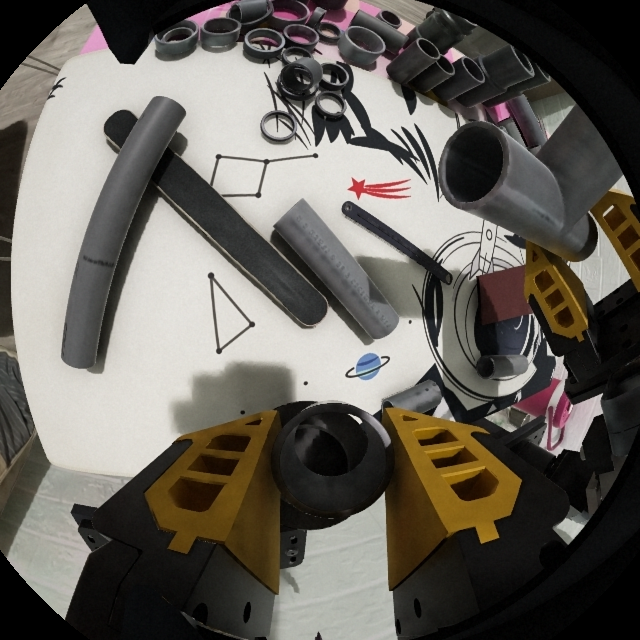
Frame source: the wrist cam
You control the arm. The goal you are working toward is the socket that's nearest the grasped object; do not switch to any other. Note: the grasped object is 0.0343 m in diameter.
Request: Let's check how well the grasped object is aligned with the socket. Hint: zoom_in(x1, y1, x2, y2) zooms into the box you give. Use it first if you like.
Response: zoom_in(210, 330, 430, 550)
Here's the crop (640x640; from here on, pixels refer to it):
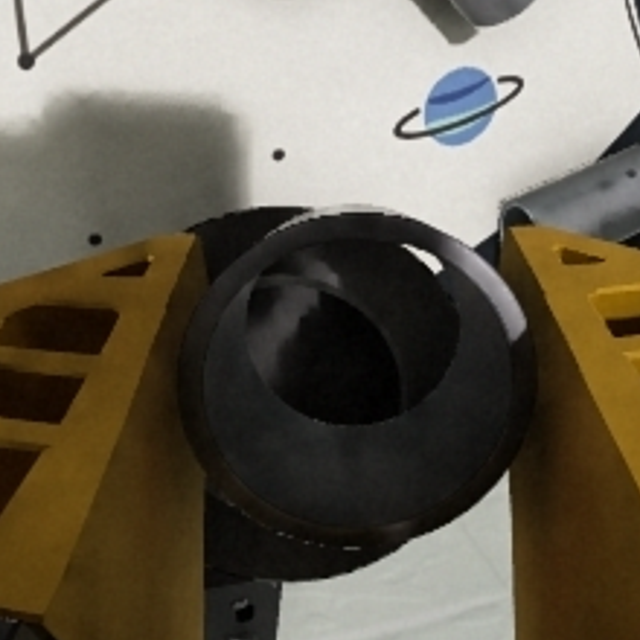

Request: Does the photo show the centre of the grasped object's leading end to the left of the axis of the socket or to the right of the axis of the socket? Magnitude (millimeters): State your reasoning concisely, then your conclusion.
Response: Leading end at [353, 326], socket at [280, 395]
Gap along the axis ≈ 12.7 mm
Pushed straight in, it lands at [351, 330]
Its miss has a component of 71.1 px to the right
Scale that way ≈ 6.66 px/mm
Offset = 71.1 / 6.66 = 10.7 mm
=> right, 10.7 mm

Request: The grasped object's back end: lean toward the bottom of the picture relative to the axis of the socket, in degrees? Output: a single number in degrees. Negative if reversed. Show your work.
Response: Leading end at [353, 326]
30 mm back along its center line: [357, 377]
If it were straight, that would be at [357, 309]
The difference has a component of 67.5 px toward the bottom of the picture
At about 9.71 px/mm, that's 67.5 / 9.71 = 7.0 mm
Its back end leans asin(7.0 / 30) = 13° that way, so its leading end points toward the top of the picture
=> 13

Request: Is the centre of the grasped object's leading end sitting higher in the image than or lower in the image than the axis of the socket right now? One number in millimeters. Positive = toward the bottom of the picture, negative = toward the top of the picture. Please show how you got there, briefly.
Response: Leading end at [353, 326], socket at [280, 395]
Gap along the axis ≈ 12.7 mm
Pushed straight in, it lands at [351, 330]
Its miss has a component of 65.6 px toward the top of the picture
Scale that way ≈ 6.39 px/mm
Offset = 65.6 / 6.39 = 10.3 mm
=> -10.3
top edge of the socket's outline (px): [281, 274]
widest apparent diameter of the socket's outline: 252 px
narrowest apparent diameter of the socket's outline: 239 px
